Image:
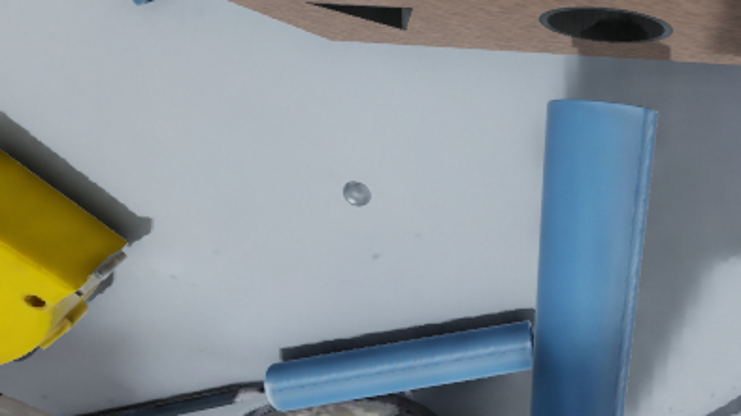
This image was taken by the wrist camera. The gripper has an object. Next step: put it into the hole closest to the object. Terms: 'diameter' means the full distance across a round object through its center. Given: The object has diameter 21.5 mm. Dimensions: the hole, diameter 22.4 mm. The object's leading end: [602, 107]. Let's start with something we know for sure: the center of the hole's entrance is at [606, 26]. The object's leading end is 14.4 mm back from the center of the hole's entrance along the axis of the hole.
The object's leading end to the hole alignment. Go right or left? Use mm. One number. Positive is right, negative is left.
-1
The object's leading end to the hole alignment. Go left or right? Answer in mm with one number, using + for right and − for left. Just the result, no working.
-1
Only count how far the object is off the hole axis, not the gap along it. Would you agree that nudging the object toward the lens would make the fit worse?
Yes
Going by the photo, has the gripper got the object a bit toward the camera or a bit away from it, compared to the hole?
A bit toward the camera, 3 mm.
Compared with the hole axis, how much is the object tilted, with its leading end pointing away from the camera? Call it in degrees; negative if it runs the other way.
0.0
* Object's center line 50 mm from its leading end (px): [582, 351]
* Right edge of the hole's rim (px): [664, 32]
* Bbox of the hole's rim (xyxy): [547, 9, 664, 41]
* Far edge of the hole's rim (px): [605, 40]
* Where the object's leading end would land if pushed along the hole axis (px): [609, 22]
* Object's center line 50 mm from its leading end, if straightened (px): [584, 351]
